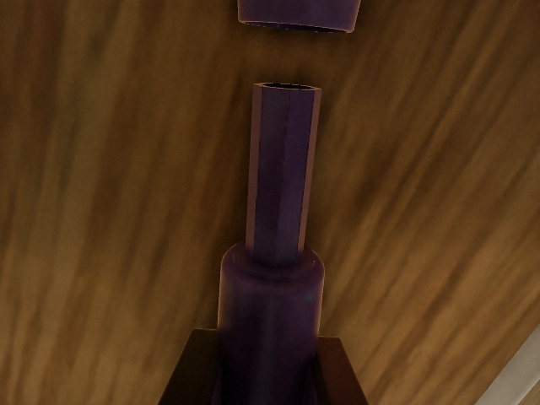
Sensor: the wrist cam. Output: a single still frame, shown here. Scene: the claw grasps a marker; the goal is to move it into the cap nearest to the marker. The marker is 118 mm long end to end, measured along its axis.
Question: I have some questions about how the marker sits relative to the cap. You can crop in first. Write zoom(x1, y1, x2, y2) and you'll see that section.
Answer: zoom(100, 10, 420, 330)
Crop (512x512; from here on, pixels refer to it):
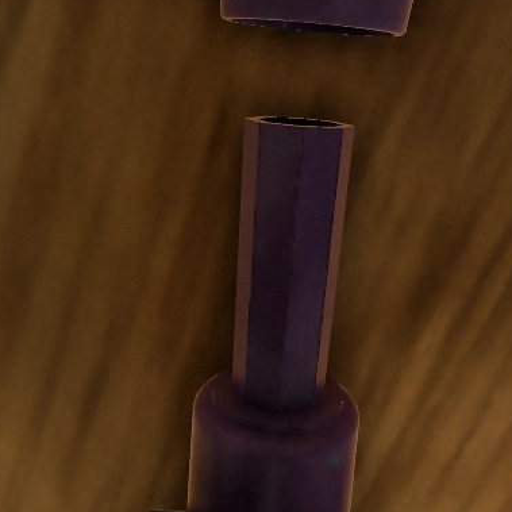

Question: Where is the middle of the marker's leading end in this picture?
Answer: [299, 121]

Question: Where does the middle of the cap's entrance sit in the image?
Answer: [312, 27]

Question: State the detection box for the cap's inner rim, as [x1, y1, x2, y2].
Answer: [230, 18, 395, 36]

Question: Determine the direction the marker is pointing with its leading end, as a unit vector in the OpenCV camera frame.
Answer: [0.07, -0.93, -0.37]

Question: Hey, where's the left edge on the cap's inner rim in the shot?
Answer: [229, 20]

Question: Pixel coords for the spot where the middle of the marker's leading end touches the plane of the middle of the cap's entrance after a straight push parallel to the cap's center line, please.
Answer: [309, 26]

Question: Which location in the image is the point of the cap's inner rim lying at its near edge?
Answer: [313, 22]

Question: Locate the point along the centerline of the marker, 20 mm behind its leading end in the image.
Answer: [281, 341]

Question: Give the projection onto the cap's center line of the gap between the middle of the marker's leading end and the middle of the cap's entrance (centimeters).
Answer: 0.71

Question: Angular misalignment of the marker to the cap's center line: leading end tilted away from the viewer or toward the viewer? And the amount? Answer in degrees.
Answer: 1 degree away

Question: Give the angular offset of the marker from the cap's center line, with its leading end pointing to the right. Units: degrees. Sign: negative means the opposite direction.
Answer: -1

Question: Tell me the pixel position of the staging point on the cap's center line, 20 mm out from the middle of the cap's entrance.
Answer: [288, 262]
